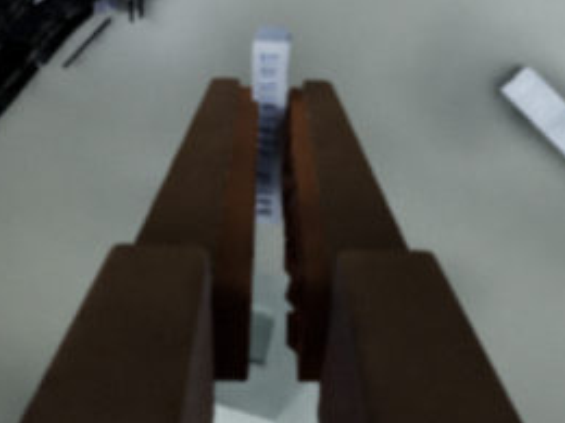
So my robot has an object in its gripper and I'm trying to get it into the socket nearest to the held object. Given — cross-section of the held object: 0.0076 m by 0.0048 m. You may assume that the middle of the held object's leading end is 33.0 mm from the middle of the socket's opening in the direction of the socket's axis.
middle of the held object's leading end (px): x=267, y=208
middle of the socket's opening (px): x=250, y=331
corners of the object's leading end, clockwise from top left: x=256, y=191, x=283, y=194, x=279, y=226, x=249, y=223
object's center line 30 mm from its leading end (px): x=273, y=40
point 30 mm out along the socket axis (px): x=251, y=218
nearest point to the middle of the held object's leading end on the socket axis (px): x=252, y=205
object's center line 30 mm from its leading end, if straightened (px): x=273, y=41
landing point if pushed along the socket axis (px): x=262, y=333
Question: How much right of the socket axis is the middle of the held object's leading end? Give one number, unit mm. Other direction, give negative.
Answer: 2.6
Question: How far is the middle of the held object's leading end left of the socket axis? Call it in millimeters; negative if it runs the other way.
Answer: -2.6
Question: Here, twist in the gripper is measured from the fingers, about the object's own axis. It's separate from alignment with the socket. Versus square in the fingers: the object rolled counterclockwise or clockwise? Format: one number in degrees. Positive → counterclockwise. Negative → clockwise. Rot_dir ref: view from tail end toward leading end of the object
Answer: -5.7
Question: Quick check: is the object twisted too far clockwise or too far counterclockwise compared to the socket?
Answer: counterclockwise
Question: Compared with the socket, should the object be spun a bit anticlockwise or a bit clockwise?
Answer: clockwise
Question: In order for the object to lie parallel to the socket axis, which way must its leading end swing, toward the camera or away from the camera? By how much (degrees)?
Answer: away, 1.1°
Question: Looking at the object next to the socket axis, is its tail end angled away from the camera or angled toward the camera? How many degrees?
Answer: away, 1.1°
